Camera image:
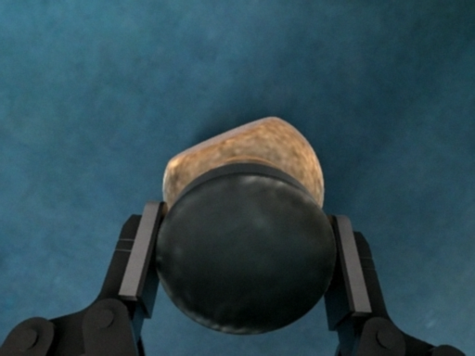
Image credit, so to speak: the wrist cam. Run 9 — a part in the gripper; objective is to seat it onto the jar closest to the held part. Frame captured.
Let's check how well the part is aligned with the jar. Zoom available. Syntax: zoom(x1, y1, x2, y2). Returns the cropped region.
zoom(130, 86, 400, 356)
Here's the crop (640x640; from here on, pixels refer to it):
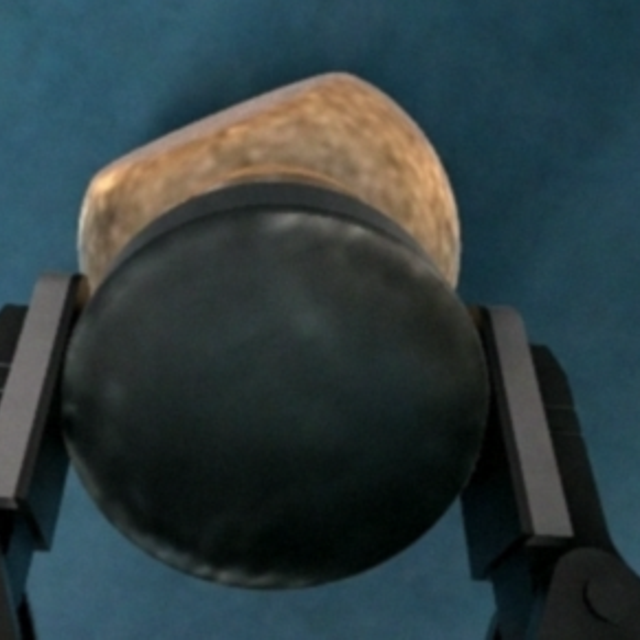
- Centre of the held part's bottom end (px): (272, 366)
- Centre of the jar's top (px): (274, 319)
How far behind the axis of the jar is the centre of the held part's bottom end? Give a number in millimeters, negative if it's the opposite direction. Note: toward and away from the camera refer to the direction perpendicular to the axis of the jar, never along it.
+5
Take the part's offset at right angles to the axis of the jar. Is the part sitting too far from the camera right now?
Yes
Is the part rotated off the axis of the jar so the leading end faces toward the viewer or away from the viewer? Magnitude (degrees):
3.2° toward
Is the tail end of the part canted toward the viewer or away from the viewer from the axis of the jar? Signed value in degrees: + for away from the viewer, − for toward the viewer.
+3.2
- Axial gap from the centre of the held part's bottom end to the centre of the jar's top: 9 mm
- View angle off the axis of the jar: 20.6°
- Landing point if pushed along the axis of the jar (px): (270, 345)
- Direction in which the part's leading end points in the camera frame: [0.00, -0.27, 0.96]
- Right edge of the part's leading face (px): (462, 353)
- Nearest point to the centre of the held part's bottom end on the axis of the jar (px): (275, 338)
